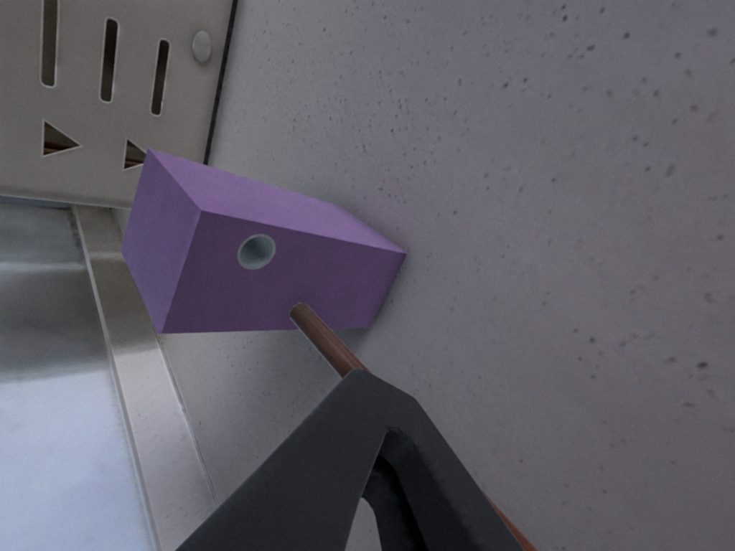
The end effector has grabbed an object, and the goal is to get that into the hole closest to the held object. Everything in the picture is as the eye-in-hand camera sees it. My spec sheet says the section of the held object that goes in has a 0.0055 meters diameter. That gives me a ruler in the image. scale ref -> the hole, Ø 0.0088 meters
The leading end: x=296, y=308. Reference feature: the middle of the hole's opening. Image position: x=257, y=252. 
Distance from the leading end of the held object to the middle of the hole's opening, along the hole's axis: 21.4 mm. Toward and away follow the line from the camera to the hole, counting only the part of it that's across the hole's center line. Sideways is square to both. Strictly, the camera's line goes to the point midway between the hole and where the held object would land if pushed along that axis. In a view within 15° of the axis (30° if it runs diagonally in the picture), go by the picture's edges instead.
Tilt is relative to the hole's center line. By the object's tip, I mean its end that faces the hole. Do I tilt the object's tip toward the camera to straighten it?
No.
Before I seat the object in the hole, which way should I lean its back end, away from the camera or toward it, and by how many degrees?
Toward the camera, by 14 degrees.
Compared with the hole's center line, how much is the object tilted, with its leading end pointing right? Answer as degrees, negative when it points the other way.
0
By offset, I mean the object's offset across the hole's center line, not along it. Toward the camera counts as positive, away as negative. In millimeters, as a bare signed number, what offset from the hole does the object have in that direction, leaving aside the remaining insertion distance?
-2.2
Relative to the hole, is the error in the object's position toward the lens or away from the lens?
Away from the lens
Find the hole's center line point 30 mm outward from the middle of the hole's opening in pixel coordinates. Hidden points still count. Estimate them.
x=319, y=320
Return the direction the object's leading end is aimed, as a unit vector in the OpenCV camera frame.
[-0.67, -0.63, 0.40]
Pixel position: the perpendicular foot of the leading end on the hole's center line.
x=298, y=297
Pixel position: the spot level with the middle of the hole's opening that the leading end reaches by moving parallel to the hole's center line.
x=255, y=262
